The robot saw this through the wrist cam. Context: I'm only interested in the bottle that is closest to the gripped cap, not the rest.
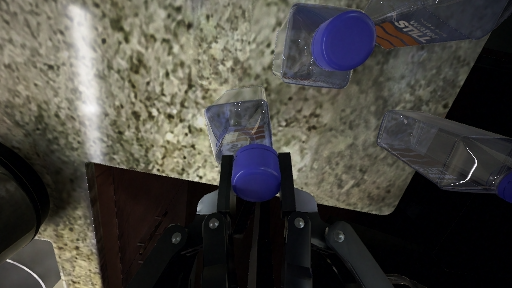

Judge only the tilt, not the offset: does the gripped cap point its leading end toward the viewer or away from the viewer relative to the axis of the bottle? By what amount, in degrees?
Toward, 15 degrees
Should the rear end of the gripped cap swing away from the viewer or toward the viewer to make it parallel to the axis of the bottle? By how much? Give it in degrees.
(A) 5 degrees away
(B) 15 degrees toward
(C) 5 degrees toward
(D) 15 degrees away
B
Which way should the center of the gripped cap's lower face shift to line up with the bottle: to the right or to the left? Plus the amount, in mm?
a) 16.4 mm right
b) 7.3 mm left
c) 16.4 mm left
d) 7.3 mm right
c
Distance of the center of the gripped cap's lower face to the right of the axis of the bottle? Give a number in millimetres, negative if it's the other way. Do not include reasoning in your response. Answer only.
16.4
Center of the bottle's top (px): (233, 158)
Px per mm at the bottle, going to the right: 1.4
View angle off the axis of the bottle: 27 degrees
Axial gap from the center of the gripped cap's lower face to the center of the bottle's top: 4.8 mm
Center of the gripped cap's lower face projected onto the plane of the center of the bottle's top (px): (256, 159)
